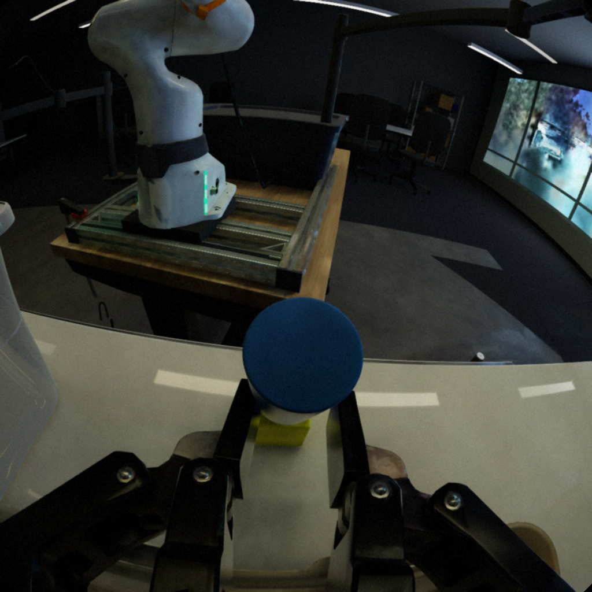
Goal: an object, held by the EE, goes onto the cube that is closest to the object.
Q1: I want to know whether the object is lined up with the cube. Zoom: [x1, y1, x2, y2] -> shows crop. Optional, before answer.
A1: [150, 170, 430, 450]
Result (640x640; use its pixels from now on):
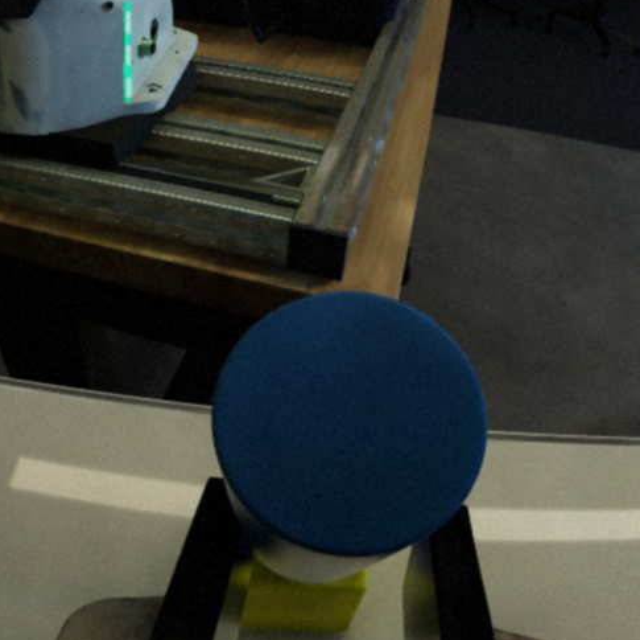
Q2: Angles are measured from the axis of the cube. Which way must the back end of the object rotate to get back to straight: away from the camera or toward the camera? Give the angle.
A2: Away from the camera, 20°
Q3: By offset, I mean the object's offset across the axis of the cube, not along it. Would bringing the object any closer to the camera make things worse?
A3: No
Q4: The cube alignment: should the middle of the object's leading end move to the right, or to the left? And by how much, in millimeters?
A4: left, 3 mm
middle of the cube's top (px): (295, 523)
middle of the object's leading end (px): (315, 506)
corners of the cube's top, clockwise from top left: (228, 461), (361, 467), (369, 589), (219, 584)
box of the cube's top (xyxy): [219, 461, 369, 589]
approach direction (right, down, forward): [-0.12, 0.75, 0.65]
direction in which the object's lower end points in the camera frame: [-0.10, 0.47, 0.88]
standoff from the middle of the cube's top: 6 mm
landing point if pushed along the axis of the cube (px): (312, 520)
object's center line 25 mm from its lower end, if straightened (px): (329, 432)
